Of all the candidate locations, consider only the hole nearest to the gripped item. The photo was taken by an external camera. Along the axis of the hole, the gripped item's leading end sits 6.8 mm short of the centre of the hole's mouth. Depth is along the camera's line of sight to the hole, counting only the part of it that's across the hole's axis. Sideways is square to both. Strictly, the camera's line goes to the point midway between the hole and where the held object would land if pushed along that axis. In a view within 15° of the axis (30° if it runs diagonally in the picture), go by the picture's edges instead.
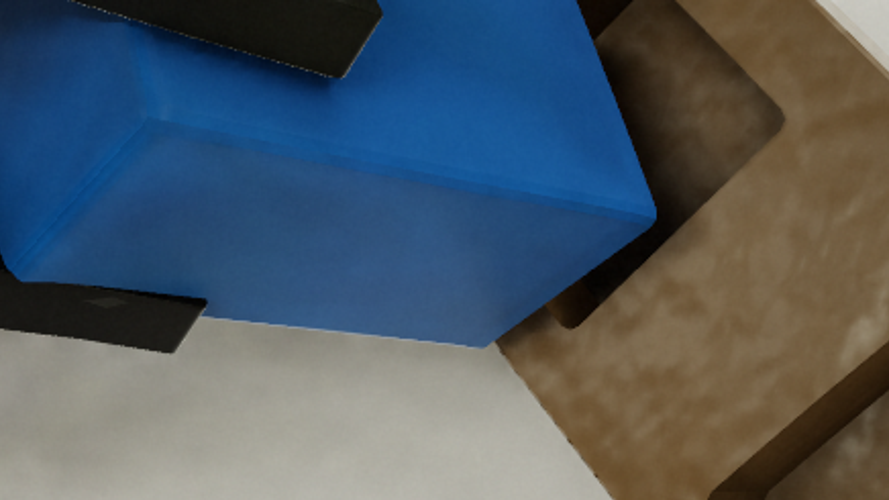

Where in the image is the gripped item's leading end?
[526, 175]
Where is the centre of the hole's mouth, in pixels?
[584, 127]
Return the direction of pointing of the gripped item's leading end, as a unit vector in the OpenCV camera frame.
[0.78, 0.07, 0.63]
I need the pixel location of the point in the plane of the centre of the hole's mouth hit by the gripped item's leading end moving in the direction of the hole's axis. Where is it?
[554, 185]
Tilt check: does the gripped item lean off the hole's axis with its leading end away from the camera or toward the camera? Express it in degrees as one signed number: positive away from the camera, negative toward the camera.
-15.5
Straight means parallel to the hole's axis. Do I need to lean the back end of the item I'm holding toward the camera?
Yes.
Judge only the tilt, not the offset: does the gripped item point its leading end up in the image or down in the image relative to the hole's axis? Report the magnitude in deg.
6.0° up
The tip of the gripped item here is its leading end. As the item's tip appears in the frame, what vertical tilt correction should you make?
Tip tilted down
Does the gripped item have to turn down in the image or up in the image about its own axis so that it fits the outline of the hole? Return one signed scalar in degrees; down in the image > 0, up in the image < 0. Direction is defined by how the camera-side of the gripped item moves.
-15.8
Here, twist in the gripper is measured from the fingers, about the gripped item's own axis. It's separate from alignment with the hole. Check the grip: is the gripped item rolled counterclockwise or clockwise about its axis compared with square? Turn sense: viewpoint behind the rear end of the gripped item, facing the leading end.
clockwise
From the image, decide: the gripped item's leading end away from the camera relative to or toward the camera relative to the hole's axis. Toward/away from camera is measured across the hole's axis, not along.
away
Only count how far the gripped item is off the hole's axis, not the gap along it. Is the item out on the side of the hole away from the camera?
Yes
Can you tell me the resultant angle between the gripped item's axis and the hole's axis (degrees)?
16.6
